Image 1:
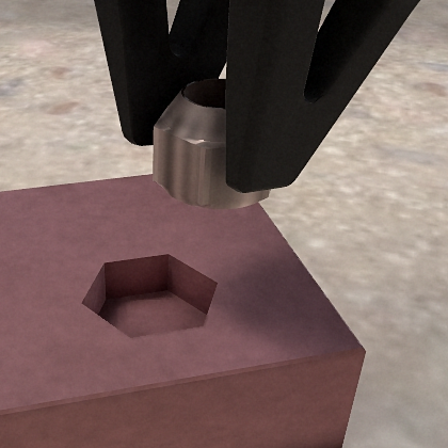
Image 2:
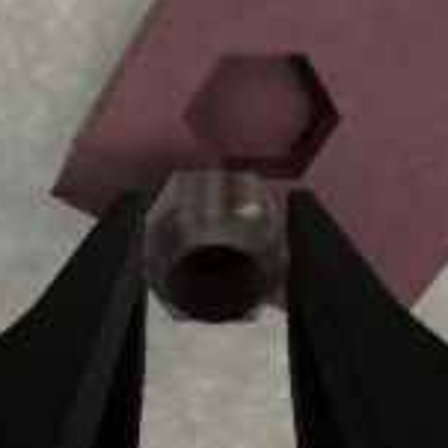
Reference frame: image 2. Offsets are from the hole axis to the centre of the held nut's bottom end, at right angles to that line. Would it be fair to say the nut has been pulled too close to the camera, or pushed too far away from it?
pushed
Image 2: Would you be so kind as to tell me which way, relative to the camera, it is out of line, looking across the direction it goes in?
Away from the camera
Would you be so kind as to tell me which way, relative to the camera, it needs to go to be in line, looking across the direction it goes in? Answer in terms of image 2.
Toward the camera
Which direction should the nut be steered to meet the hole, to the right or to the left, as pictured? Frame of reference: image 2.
It should be steered to the right.
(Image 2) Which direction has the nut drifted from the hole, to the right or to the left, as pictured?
It has drifted to the left.
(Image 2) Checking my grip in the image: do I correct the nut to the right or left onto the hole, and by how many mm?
Right, 8.4 mm
